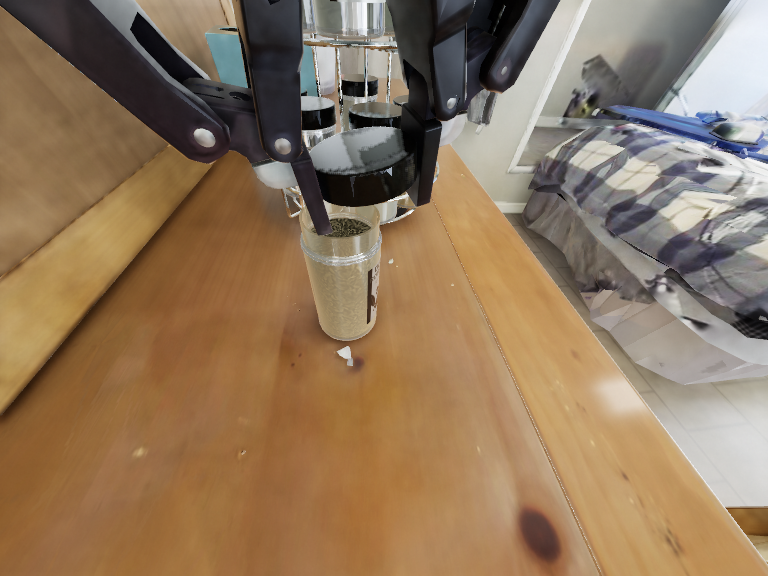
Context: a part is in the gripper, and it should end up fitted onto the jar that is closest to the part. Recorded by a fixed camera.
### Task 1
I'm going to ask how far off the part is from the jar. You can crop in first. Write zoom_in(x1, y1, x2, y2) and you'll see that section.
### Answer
zoom_in(320, 80, 560, 320)
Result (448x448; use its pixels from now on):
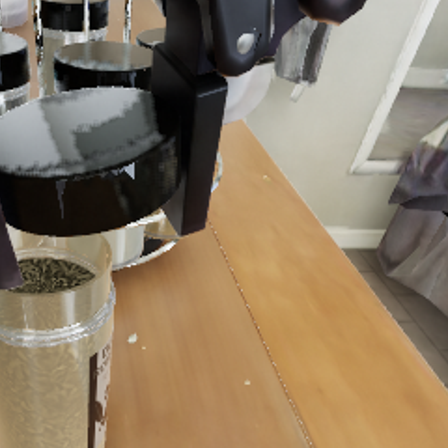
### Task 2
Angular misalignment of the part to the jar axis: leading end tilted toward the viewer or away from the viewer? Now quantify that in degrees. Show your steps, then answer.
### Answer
Leading end at [86, 182]
10 mm back along its center line: [78, 138]
If it were straight, that would be at [86, 137]
The difference has a component of 0.5 px toward the viewer
At about 1.82 px/mm, that's 0.5 / 1.82 = 0.3 mm
Its top leans asin(0.3 / 10) = 2° that way, so its leading end points away from the viewer
Answer: Away, 2°
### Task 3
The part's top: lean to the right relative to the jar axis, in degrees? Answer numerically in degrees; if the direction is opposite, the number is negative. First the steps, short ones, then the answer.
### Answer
Leading end at [86, 182]
10 mm back along its center line: [78, 138]
If it were straight, that would be at [86, 137]
The difference has a component of 8.4 px to the left
At about 4.57 px/mm, that's 8.4 / 4.57 = 1.8 mm
Its top leans asin(1.8 / 10) = 10° that way, so its leading end points to the right
Answer: -10
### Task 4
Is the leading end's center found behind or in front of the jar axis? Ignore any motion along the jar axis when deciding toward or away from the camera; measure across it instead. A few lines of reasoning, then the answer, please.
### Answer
Leading end at [86, 182], jar at [37, 251]
Gap along the axis ≈ 19.3 mm
Pushed straight on, it lands at [85, 254]
Its miss has a component of 3.3 px toward the viewer
Scale that way ≈ 2.1 px/mm
Offset = 3.3 / 2.1 = 1.6 mm
Answer: In front
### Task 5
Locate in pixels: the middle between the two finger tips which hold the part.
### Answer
[91, 240]
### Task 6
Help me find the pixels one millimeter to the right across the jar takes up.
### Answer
3.8
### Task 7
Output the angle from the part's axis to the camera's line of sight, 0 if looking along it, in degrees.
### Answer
64°
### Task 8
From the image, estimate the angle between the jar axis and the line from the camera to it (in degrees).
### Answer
58°
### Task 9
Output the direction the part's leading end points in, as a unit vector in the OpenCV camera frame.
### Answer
[0.12, 0.63, 0.77]
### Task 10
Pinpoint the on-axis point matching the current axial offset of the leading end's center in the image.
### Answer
[32, 178]
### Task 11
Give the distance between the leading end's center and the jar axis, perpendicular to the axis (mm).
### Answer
12.6 mm
